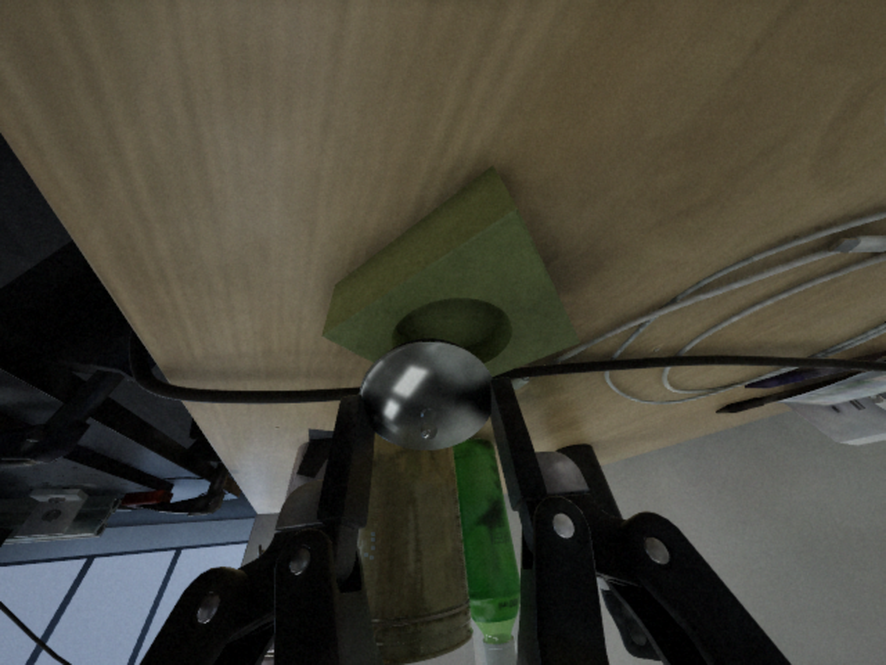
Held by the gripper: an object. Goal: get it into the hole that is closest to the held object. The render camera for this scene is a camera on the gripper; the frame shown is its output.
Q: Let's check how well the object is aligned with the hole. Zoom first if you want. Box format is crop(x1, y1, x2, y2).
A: crop(230, 200, 550, 520)
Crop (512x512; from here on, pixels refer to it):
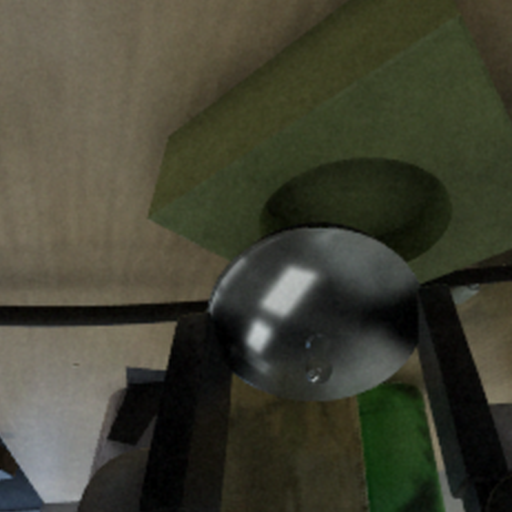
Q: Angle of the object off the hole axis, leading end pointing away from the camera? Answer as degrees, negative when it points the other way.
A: 26
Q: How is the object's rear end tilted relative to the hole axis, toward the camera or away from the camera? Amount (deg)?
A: 26° toward
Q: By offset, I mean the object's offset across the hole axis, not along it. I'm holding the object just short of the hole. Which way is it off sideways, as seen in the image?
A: Left.
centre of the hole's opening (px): x=356, y=228
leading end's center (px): x=317, y=303
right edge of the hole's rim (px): x=451, y=218
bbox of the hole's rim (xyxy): [258, 158, 451, 277]
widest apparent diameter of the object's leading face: 184 px
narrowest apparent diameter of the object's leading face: 149 px
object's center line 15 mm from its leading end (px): x=318, y=346
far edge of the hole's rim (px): x=357, y=276
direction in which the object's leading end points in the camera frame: [-0.06, -0.43, 0.90]
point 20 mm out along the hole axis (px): x=365, y=290
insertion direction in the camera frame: [-0.09, -0.78, 0.63]
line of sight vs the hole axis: 54°
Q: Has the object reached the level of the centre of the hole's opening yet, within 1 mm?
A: no
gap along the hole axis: 22.5 mm
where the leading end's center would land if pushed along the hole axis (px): x=313, y=231
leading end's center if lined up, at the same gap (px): x=366, y=299
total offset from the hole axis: 12.3 mm
